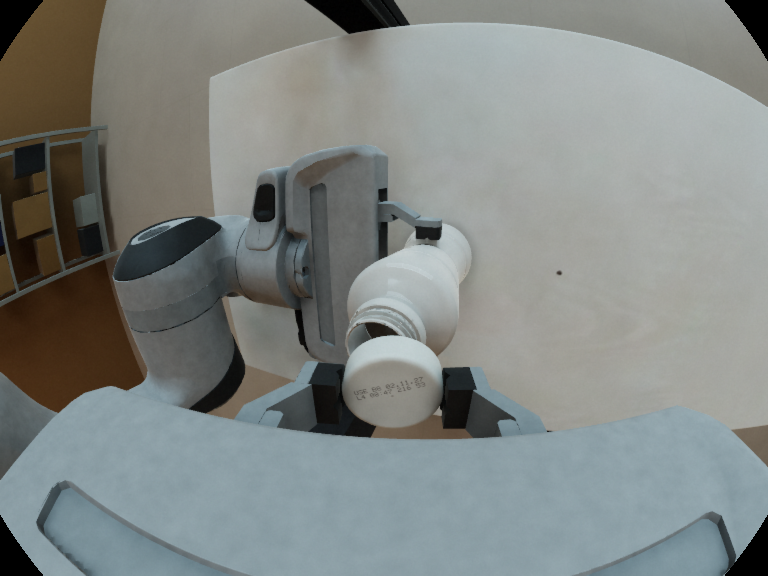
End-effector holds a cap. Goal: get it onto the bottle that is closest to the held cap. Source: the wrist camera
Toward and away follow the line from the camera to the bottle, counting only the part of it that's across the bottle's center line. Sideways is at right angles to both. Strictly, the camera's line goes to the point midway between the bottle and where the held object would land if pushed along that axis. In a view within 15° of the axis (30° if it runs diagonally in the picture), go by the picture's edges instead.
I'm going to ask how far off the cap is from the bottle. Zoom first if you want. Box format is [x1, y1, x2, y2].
[280, 240, 510, 470]
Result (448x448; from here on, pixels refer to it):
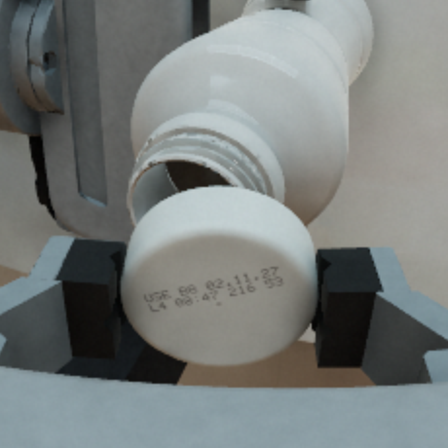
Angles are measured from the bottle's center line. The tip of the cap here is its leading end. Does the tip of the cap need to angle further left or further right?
Further right
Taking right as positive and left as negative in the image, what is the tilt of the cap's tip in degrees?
-14°
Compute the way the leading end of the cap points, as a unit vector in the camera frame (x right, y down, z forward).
[0.06, -0.39, 0.92]
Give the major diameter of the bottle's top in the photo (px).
137 px
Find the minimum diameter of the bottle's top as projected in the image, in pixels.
107 px
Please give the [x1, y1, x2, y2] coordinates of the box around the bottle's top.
[125, 155, 254, 271]
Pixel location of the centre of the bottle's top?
[187, 216]
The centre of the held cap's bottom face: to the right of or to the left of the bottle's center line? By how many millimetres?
Right, 12 mm
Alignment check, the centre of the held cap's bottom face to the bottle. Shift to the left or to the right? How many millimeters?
Left, 12 mm
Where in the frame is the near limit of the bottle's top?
[215, 166]
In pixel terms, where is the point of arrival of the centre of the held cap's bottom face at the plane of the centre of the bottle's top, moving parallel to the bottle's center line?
[245, 215]
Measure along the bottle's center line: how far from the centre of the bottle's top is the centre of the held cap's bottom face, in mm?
19 mm
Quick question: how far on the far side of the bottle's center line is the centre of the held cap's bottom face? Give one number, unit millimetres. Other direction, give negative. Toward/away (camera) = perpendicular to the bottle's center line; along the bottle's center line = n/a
-9
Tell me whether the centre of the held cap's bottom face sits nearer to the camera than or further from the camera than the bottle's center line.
Nearer
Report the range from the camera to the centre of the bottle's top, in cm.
14.5 cm
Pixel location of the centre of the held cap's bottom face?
[221, 263]
